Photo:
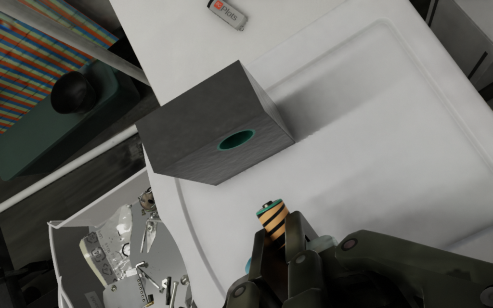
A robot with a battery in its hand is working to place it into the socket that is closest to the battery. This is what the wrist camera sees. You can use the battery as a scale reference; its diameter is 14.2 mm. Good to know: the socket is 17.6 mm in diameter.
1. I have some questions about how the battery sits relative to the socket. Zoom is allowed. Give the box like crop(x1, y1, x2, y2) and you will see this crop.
crop(180, 120, 320, 260)
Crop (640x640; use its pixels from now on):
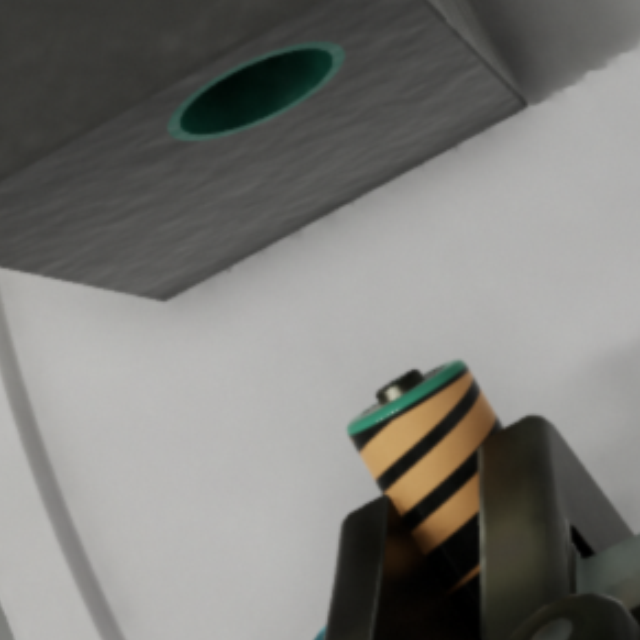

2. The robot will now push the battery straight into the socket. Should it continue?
Not yet. Swing the battery's back end 6° to the left and 12° nearer to the camera, pivoting on its leading end. Shift the battery 0.47 cm nearer to the camera. Then slide it straight in.
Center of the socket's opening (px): (256, 92)
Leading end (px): (395, 380)
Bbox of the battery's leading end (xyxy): [339, 346, 451, 413]
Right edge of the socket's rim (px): (332, 57)
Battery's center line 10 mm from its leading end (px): (445, 465)
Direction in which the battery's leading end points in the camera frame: [-0.51, -0.86, 0.08]
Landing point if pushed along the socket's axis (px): (266, 103)
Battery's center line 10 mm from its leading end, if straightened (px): (437, 469)
